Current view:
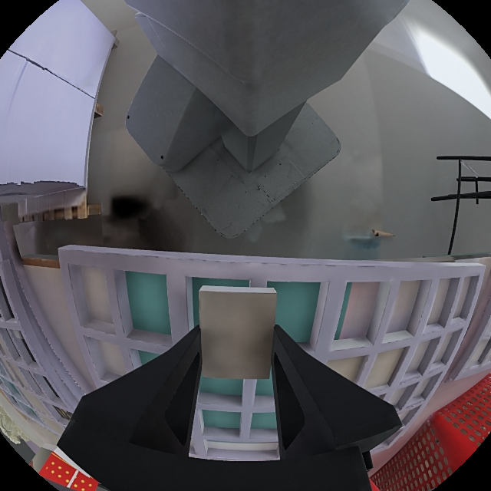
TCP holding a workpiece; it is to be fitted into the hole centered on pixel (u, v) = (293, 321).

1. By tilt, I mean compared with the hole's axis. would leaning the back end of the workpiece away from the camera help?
yes
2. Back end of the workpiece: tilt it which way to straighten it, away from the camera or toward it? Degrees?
Away from the camera, 6°
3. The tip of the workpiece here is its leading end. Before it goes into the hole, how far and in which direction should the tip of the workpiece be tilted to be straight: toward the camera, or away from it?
6° toward the camera
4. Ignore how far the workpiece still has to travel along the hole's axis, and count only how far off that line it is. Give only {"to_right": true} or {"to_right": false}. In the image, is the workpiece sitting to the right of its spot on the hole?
{"to_right": false}
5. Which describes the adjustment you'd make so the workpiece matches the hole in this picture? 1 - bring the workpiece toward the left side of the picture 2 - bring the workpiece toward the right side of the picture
2
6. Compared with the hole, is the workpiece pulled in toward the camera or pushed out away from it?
Pulled in
